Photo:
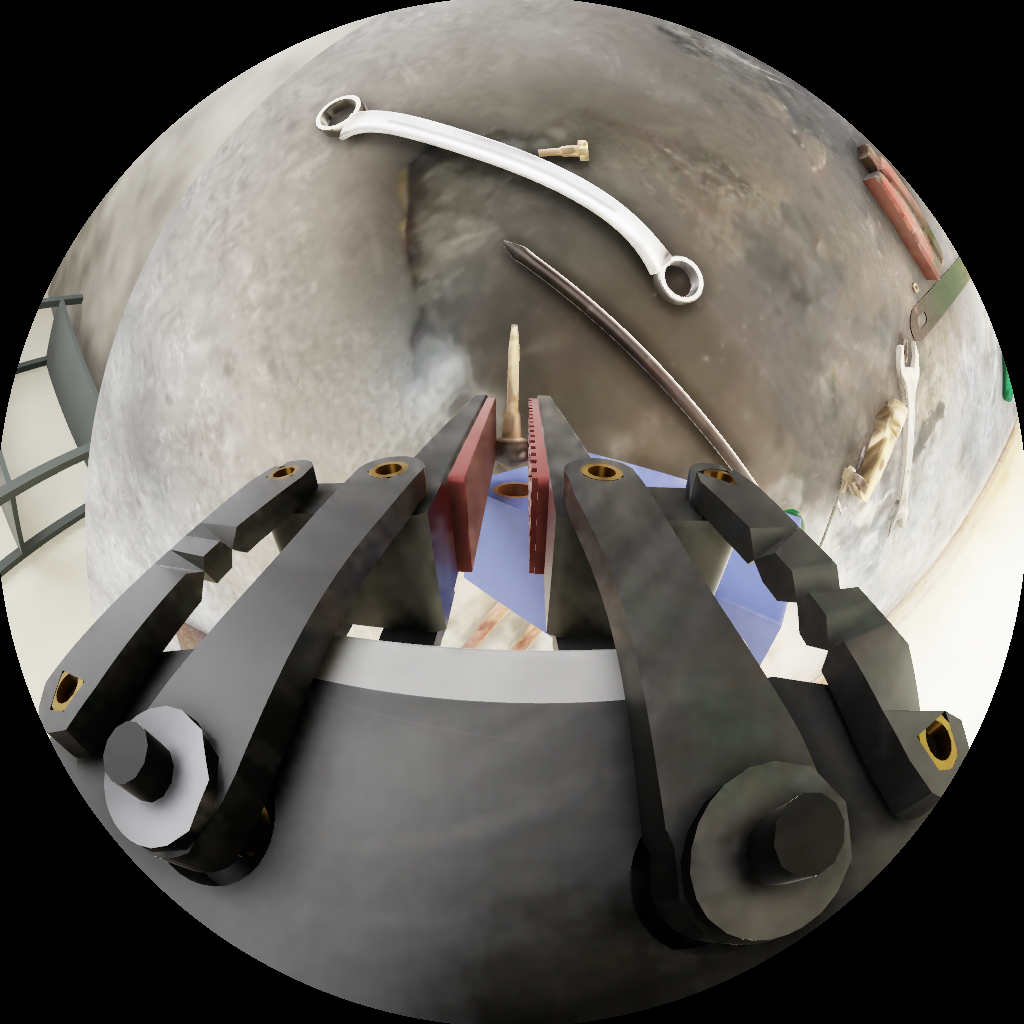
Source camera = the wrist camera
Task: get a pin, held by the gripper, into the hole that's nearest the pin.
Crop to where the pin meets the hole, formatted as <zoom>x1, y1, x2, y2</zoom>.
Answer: <zoom>380, 300, 600, 520</zoom>
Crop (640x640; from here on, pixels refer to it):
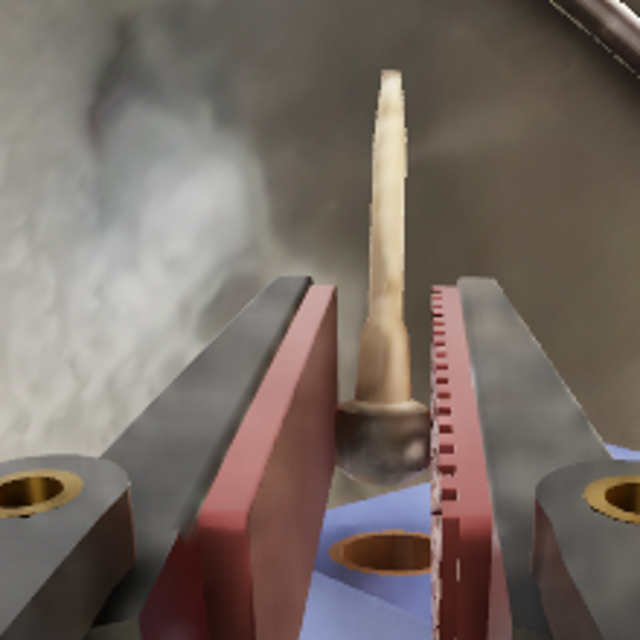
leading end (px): (381, 478)
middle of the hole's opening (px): (396, 552)
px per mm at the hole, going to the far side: 2.8
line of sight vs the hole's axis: 69 degrees
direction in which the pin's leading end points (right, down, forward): [-0.03, 0.92, 0.40]
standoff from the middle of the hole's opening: 8.6 mm
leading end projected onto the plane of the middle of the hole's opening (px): (380, 544)

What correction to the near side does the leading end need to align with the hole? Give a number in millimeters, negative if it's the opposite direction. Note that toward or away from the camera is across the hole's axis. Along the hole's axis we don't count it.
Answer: 2.8

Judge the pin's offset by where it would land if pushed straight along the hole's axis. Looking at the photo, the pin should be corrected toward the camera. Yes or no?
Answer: Yes

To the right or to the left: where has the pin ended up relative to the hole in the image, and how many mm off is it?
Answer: To the left, 2.0 mm

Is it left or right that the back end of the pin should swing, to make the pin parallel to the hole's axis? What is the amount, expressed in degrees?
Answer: left, 1 degree
